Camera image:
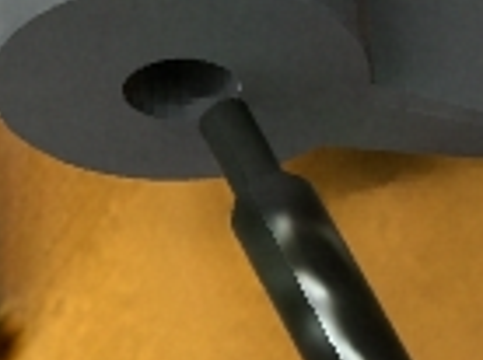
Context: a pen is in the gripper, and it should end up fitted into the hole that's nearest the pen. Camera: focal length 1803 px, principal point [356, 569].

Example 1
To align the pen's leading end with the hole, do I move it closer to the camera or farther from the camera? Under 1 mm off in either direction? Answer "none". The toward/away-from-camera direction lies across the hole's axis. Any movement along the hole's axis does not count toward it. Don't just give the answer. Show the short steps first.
Leading end at [222, 117], hole at [181, 90]
Gap along the axis ≈ 3.7 mm
Pushed straight in, it lands at [221, 87]
Its miss has a component of 1.2 px closer to the camera
Scale that way ≈ 4.77 px/mm
Offset = 1.2 / 4.77 = 0.3 mm
Final answer: none

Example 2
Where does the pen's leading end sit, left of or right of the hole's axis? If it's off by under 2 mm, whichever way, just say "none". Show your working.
Leading end at [222, 117], hole at [181, 90]
Gap along the axis ≈ 3.7 mm
Pushed straight in, it lands at [221, 87]
Its miss has a component of 39.8 px right
Scale that way ≈ 9.08 px/mm
Offset = 39.8 / 9.08 = 4.4 mm
Final answer: right

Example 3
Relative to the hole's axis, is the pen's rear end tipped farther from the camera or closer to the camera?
closer

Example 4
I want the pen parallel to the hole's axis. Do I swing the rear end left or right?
left
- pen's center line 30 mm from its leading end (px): [341, 333]
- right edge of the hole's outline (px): [240, 88]
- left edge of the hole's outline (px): [122, 92]
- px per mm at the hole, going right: 9.1
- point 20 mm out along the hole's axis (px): [190, 255]
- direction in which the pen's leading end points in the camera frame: [-0.44, -0.83, 0.34]
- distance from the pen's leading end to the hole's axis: 4.4 mm
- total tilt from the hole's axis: 22°
